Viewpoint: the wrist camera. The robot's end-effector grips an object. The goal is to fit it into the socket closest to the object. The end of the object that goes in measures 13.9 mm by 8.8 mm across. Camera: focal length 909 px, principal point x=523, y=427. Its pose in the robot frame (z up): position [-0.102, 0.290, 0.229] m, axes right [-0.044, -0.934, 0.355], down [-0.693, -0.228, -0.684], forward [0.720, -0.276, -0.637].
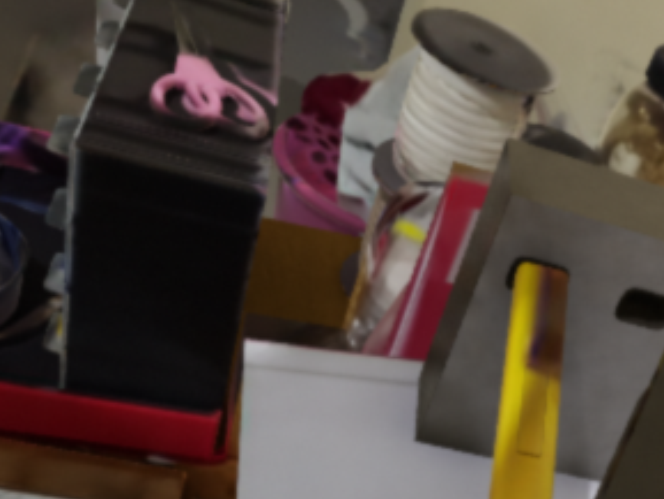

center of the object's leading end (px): x=542, y=272
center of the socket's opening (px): x=537, y=279
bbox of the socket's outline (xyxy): [501, 253, 574, 304]
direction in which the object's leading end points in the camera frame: [0.08, -0.83, 0.55]
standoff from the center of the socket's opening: 9 mm
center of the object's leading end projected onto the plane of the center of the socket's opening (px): x=540, y=252
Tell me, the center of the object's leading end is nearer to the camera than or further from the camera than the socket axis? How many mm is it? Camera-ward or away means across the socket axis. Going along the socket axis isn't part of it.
nearer, 9 mm
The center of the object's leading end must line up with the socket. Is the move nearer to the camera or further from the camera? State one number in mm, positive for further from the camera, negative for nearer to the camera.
9
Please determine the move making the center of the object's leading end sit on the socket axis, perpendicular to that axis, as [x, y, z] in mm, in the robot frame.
[0.0, -2.5, -8.3]
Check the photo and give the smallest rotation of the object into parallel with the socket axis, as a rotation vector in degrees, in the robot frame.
[0, 14, 2]
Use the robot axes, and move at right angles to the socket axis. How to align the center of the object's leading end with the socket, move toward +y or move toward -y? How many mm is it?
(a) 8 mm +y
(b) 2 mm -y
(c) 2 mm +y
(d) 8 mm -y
b
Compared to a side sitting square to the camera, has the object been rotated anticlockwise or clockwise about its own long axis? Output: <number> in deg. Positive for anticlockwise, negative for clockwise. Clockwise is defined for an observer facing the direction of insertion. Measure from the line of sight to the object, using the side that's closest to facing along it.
-12
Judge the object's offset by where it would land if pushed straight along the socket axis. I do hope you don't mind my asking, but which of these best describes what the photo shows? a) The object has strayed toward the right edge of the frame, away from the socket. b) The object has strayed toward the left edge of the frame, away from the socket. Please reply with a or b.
a
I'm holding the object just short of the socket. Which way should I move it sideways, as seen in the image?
Left.
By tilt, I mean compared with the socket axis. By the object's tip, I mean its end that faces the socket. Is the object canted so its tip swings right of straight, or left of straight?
Right
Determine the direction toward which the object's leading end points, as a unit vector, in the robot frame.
[0.97, -0.04, 0.25]
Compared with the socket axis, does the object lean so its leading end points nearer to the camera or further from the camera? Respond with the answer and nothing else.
nearer
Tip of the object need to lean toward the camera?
No
